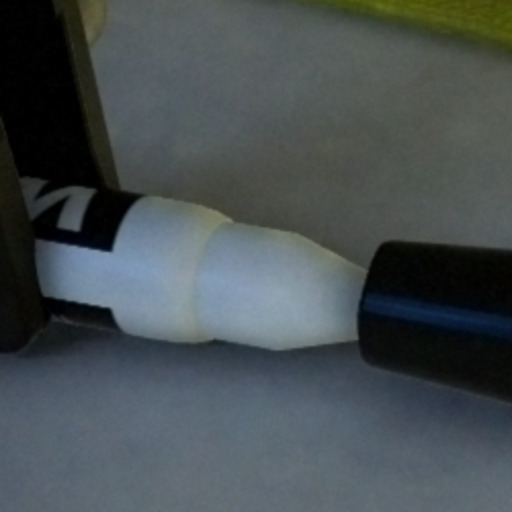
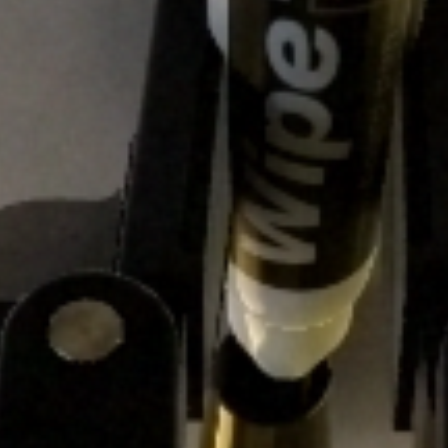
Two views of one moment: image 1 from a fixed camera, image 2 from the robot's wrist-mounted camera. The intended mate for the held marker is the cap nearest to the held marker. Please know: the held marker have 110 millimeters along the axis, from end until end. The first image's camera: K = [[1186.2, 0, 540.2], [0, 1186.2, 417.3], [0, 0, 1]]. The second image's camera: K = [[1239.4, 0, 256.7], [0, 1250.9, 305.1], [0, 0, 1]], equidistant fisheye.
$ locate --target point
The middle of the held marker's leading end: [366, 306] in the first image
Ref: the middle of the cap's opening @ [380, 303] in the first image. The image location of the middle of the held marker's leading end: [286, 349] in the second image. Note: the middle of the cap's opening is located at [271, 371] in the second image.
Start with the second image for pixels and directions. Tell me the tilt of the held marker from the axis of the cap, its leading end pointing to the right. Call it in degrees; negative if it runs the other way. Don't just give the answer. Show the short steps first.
Leading end at [286, 349]
50 mm back along its center line: [309, 84]
If it were straight, that would be at [312, 77]
The difference has a component of 2.1 px to the left
At about 11.12 px/mm, that's 2.1 / 11.12 = 0.2 mm
Its rear end leans asin(0.2 / 50) = 0° that way
=> 0

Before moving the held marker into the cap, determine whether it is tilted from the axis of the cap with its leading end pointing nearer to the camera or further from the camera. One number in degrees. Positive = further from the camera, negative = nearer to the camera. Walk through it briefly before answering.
If it were straight, the held marker would be seen about 29° from end-on
It's seen about 28° from end-on
Its rear end leans 29 - 28 = 1° nearer to the camera, so its leading end points further from the camera
=> 1

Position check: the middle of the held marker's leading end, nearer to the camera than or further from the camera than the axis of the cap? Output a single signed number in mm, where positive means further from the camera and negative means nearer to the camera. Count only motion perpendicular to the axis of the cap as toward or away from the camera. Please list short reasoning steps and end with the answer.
The second image: leading end at [286, 349], cap at [271, 371]
The first image: leading end at [366, 306], cap at [380, 303]
Let g be the gap along the axis, d the offset away from the second image's camera, and s the offset to the right in the second image
s ≈ 1.6 mm
In the second image it looks 2.7 mm out along the axis: 0.47 g + 0.88 d - 0.01 s = 2.7
In the first image it looks 1.5 mm out along the axis: 0.97 g - 0.15 d - 0.21 s = 1.5
Solving: g = 2.2 mm, d = 1.9 mm
=> 1.9
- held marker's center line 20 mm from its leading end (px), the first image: [209, 277]
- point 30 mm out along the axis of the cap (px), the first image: [142, 263]
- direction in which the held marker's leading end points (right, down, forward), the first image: [0.98, 0.19, -0.09]
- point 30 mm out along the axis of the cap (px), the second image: [282, 233]
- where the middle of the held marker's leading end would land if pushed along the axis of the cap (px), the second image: [285, 358]
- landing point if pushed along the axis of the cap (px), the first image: [384, 309]
